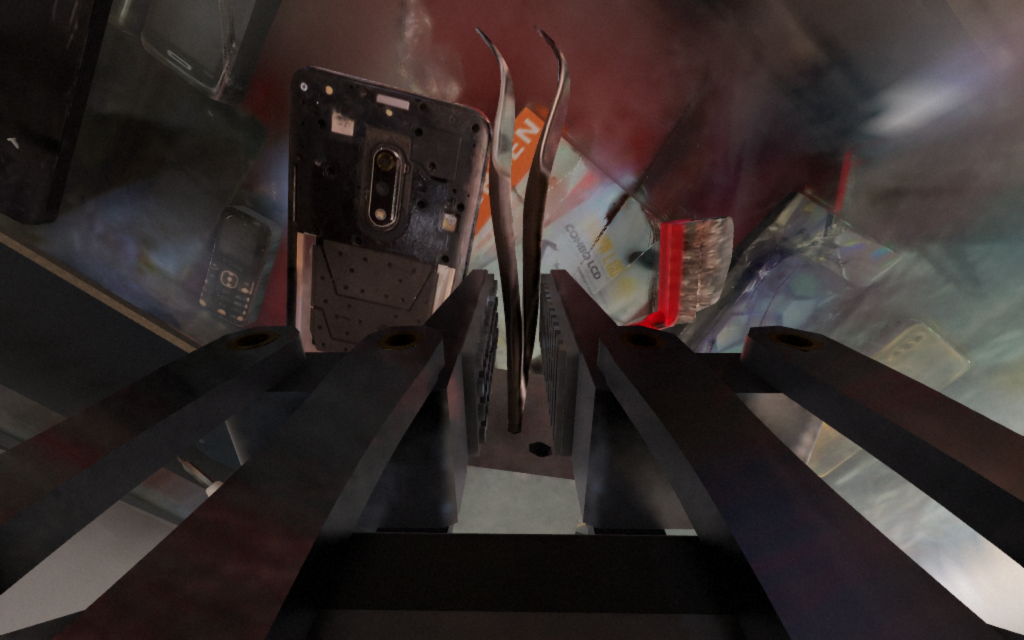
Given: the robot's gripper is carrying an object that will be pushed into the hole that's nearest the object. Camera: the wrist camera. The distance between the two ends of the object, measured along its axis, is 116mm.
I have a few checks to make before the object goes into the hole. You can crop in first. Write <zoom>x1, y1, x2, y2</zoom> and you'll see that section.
<zoom>420, 320, 580, 480</zoom>
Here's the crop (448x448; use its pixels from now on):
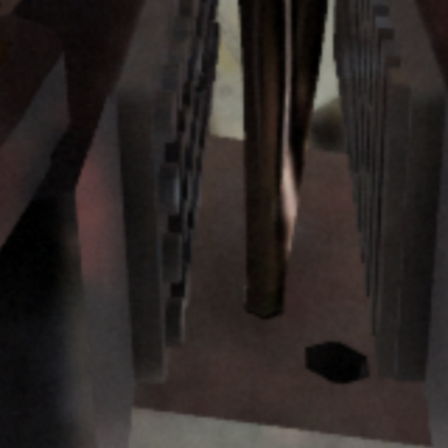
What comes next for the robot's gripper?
Tilt the object's rear end 7° right, pivoting on its leading end. Shift the object 9.9 mm right and 5.1 mm closer to the camera. Then slide it straight in.
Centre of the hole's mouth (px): (336, 362)
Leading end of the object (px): (264, 307)
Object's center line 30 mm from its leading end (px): (272, 86)
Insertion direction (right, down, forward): [-0.15, 0.93, 0.33]
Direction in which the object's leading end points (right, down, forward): [-0.03, 0.94, 0.33]
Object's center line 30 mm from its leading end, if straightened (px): (304, 90)
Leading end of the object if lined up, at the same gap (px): (338, 352)
